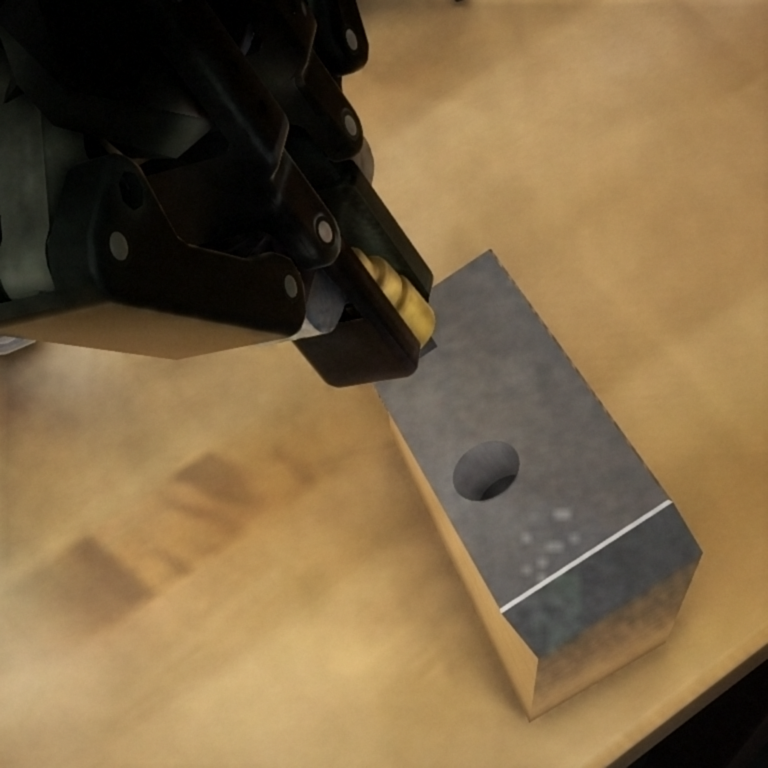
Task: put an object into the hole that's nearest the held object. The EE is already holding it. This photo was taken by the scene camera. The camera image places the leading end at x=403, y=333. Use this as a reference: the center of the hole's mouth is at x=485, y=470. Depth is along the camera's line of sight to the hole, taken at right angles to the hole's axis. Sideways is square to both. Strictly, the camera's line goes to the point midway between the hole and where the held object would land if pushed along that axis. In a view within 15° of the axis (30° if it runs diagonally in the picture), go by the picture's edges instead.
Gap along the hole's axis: 46.3 mm
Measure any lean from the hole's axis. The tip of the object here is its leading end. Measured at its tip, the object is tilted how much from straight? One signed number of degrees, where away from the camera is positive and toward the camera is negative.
-2.0°
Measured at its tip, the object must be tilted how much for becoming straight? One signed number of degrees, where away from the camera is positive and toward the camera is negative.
+2.0°
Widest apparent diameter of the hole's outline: 72 px
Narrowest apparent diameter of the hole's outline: 54 px
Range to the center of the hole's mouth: 36.4 cm
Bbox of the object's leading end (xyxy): [370, 303, 436, 363]
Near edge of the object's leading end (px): x=418, y=353
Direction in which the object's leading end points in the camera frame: [0.49, 0.55, 0.67]
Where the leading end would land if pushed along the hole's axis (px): x=489, y=453
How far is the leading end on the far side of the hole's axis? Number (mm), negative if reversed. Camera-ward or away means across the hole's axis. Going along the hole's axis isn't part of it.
+3.6
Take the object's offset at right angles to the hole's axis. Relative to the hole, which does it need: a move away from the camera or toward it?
toward
